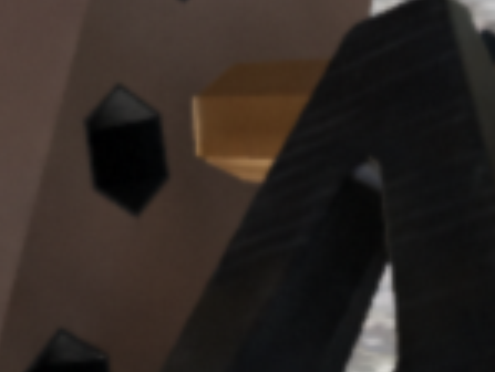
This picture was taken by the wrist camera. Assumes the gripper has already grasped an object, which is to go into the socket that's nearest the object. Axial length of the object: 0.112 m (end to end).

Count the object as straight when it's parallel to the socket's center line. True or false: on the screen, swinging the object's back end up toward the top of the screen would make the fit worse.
False
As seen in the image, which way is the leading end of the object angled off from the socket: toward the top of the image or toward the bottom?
top
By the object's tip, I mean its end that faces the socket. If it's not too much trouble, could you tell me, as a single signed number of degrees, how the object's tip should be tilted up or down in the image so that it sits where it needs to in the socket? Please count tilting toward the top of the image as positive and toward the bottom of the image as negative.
-6.7°
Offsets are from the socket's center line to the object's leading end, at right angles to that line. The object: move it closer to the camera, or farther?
Closer
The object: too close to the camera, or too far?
Too far
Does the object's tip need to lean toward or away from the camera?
It needs to lean toward the camera.
